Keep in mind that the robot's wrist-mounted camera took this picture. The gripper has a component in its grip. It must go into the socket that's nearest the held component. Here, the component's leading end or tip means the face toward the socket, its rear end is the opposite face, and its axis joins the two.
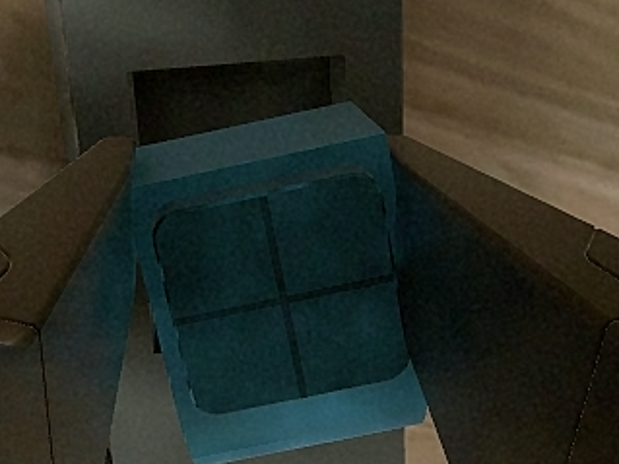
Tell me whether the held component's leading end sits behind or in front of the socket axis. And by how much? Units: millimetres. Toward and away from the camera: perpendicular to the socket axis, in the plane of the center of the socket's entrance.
behind, 3.0 mm
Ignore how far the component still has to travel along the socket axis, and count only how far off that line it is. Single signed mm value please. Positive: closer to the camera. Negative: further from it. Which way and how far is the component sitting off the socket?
-3.0
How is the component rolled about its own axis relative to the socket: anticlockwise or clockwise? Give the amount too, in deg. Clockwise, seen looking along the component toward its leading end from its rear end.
anticlockwise, 8°
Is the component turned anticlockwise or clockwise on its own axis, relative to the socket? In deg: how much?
anticlockwise, 8°
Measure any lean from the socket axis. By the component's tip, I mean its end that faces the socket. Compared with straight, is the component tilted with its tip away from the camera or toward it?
It's tilted with its tip away from the camera.
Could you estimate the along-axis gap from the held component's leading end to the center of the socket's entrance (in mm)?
21.5 mm
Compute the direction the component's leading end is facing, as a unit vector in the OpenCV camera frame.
[-0.01, -0.24, 0.97]
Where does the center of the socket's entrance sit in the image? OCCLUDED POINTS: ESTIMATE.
[244, 212]
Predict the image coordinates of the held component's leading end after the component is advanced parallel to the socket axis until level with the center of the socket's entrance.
[257, 225]
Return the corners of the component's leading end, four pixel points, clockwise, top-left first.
[128, 148], [351, 100], [403, 401], [200, 442]
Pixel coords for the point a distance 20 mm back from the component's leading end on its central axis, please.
[291, 346]
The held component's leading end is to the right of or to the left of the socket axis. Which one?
right
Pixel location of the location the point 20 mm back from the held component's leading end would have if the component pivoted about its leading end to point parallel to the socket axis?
[290, 350]
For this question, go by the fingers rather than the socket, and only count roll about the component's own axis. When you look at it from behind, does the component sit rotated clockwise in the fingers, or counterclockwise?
counterclockwise
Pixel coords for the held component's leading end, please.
[271, 280]
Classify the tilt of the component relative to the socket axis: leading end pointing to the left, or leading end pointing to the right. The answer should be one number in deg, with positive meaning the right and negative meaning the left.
-1
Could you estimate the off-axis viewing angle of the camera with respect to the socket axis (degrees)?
21°
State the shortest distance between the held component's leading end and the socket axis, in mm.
3.5 mm
